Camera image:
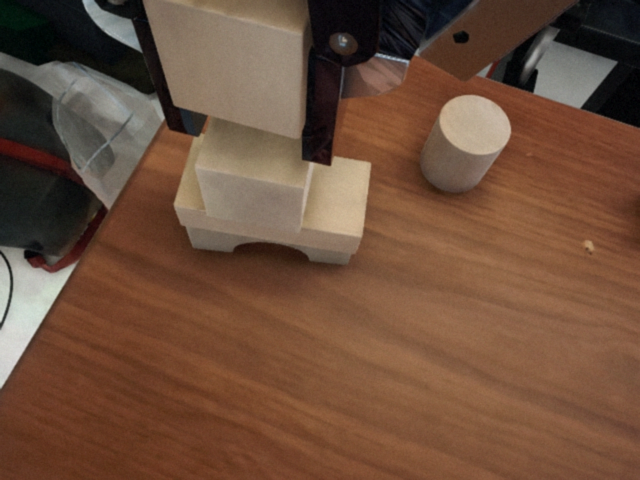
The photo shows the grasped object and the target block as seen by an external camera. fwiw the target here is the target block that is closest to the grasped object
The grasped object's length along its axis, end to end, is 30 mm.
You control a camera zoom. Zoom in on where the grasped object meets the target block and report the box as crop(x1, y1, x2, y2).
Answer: crop(160, 0, 470, 310)
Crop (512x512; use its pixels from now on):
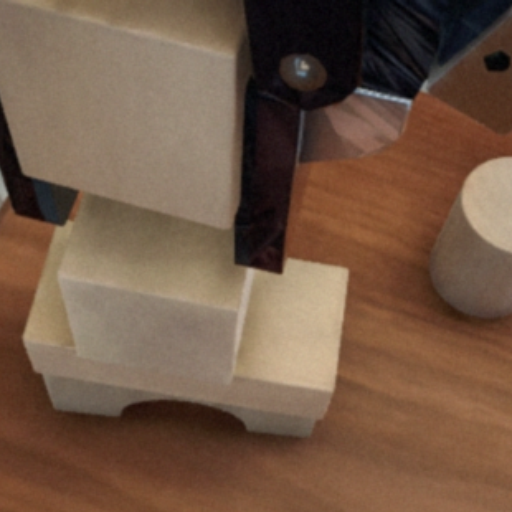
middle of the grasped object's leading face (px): [159, 126]
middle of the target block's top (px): [167, 218]
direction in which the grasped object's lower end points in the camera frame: [-0.06, 0.43, 0.90]
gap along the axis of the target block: 23 mm
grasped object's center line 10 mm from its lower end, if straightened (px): [157, 72]
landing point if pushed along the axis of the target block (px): [163, 225]
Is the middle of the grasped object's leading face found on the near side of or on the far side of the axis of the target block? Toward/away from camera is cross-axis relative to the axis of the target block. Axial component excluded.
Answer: near side
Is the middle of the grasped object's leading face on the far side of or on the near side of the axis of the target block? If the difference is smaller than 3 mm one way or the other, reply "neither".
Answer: neither
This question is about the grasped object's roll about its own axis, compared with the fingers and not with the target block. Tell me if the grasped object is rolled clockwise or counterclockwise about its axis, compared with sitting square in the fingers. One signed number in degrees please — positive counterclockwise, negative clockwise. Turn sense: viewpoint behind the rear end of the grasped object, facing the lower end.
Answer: -3
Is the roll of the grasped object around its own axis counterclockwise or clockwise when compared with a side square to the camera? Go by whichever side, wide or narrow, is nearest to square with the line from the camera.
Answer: clockwise
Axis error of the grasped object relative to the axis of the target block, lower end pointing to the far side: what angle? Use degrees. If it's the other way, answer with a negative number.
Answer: -1
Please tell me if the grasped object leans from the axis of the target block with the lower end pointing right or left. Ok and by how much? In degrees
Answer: 1° right
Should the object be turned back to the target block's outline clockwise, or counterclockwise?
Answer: counterclockwise
